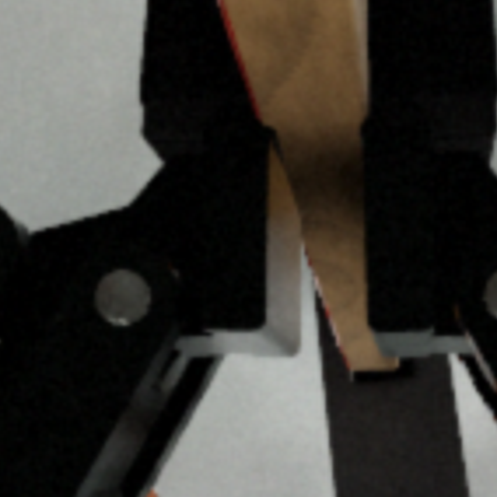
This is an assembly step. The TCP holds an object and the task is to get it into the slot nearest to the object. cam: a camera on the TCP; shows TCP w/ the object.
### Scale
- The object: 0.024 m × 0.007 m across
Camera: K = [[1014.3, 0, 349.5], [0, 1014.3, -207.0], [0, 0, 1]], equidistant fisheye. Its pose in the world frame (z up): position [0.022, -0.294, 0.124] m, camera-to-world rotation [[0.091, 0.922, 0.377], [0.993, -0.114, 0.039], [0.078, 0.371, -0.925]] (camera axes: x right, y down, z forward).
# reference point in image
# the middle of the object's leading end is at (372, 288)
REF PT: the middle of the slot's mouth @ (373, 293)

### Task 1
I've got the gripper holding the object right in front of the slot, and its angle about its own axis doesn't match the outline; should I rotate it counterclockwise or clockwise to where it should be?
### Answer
Rotate it 6° counterclockwise.
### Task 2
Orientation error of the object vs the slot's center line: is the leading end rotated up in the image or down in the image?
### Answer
Down
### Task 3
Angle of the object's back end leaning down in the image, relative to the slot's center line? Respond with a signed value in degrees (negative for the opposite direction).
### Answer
-3
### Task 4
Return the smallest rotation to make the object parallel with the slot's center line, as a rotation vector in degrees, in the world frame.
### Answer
[0, 3, -1]
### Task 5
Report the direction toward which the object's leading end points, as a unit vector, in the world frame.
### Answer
[0.91, 0.01, -0.42]
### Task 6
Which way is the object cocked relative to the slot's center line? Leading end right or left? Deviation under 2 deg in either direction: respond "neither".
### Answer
neither
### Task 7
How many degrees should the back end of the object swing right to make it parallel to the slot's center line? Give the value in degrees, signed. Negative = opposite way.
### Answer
1
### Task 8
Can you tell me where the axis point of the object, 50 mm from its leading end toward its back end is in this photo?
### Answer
(349, 154)
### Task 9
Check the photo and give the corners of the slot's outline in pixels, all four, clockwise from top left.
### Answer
(332, 212), (394, 205), (417, 377), (351, 385)
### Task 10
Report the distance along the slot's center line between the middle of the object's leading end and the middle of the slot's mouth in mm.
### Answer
Can't tell exactly from nearly end-on: roughly 0 to 14 mm. A side view would help.
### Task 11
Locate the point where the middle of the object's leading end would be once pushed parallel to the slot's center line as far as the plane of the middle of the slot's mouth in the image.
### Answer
(373, 291)
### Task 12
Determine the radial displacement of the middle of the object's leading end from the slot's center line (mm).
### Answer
0 mm
